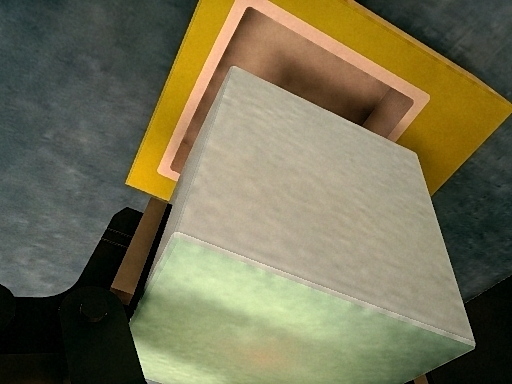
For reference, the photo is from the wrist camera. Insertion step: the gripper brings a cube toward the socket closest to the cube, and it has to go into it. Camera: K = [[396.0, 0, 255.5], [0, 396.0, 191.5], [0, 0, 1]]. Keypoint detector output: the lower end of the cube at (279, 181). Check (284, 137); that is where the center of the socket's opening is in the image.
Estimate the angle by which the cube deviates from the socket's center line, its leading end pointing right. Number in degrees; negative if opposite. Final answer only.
6
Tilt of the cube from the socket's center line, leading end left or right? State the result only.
Right
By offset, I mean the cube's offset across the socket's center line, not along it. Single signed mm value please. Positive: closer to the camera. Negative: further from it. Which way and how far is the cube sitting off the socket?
-10.0
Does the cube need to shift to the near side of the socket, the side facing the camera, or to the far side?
near
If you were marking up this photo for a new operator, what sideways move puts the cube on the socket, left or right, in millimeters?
Right, 3.4 mm
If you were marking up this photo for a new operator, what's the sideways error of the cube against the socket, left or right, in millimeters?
Left, 3.4 mm
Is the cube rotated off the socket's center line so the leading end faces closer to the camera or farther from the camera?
Closer
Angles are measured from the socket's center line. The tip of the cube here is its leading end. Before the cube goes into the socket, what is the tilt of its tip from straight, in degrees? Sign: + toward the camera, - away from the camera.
+7°
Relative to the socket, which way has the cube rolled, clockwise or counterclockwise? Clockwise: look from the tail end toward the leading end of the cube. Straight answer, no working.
Counterclockwise
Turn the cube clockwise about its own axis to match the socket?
Yes
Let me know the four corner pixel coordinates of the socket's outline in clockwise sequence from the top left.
(245, 3), (416, 101), (312, 231), (168, 169)
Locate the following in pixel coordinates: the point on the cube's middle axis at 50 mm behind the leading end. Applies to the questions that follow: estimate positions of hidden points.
(269, 292)
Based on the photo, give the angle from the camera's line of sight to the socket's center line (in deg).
27°
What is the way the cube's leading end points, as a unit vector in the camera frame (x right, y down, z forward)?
[0.10, -0.67, 0.73]
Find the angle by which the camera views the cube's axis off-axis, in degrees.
41°
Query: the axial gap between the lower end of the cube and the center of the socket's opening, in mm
17.0 mm
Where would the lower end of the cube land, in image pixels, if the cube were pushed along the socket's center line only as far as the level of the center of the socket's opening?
(278, 159)
